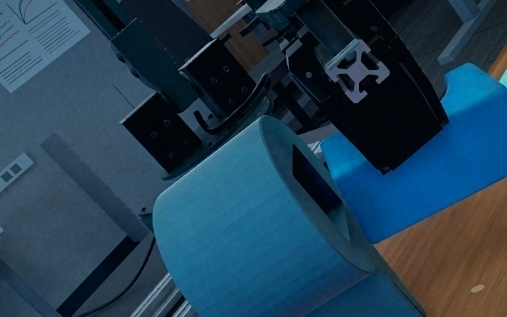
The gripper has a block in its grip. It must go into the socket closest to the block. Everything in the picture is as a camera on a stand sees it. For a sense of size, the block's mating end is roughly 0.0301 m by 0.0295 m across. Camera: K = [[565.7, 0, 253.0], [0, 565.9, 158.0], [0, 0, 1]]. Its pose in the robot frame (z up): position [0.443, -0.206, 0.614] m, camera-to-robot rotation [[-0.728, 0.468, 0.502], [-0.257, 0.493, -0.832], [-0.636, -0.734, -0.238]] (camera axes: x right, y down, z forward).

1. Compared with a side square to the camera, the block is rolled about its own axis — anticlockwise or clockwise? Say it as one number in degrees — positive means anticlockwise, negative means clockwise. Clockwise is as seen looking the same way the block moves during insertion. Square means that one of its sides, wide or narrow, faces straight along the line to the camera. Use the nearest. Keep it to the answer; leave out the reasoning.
31
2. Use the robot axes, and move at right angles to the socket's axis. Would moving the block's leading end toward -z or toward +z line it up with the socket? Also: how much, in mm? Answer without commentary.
+z, 5.0 mm
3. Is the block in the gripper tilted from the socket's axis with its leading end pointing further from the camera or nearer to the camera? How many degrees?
nearer, 8°
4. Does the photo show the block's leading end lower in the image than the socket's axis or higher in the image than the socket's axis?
lower
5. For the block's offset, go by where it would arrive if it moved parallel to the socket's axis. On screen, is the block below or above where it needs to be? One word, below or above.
below
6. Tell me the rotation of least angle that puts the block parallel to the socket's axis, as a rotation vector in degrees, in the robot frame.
[-2, 10, -4]
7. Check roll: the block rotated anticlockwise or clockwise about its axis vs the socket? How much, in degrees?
anticlockwise, 8°
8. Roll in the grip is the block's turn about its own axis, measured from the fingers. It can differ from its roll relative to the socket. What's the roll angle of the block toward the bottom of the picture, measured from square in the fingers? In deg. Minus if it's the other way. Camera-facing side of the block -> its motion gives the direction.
7
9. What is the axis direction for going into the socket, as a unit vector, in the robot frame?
[0.97, 0.24, 0.00]
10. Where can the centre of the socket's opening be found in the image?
(320, 190)
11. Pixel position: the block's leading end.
(343, 193)
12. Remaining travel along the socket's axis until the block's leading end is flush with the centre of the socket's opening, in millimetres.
6.1 mm
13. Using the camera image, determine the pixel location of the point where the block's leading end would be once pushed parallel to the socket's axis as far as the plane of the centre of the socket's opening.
(329, 202)
